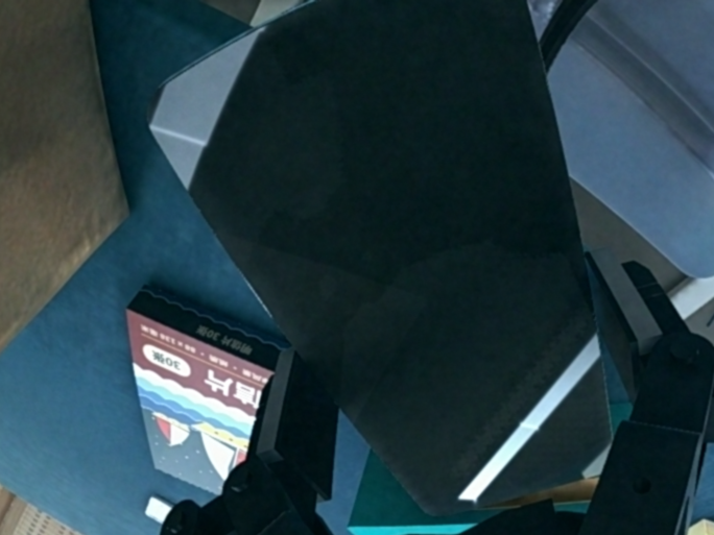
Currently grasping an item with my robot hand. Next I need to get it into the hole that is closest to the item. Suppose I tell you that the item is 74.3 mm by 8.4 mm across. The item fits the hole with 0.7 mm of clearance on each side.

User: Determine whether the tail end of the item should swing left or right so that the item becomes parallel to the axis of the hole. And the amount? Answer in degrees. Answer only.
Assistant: 0°
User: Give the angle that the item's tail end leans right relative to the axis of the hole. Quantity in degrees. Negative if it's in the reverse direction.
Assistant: 0
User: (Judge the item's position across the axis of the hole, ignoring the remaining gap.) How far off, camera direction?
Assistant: 2.8 mm too close to the camera.
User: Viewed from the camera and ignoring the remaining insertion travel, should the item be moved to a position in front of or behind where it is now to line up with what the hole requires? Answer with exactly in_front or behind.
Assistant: behind
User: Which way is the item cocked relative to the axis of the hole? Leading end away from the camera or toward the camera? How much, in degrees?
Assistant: away, 4°
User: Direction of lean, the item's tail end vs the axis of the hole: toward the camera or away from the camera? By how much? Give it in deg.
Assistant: toward, 4°
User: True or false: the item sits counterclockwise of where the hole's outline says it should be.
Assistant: True.
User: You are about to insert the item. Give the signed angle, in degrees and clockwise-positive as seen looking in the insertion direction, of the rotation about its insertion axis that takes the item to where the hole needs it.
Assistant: +13°
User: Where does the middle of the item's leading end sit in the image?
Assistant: (520, 488)
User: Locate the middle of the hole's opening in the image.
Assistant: (522, 495)
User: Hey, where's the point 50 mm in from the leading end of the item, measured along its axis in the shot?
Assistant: (483, 408)
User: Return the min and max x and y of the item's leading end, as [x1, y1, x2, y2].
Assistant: [437, 458, 606, 518]
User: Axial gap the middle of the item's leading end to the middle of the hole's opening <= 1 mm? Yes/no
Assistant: no
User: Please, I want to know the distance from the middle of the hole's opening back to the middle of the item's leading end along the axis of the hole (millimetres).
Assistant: 8.5 mm
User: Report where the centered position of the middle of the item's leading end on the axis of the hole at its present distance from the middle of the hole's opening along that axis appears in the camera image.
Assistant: (517, 483)
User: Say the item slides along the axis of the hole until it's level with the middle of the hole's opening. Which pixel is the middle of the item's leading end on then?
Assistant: (526, 499)
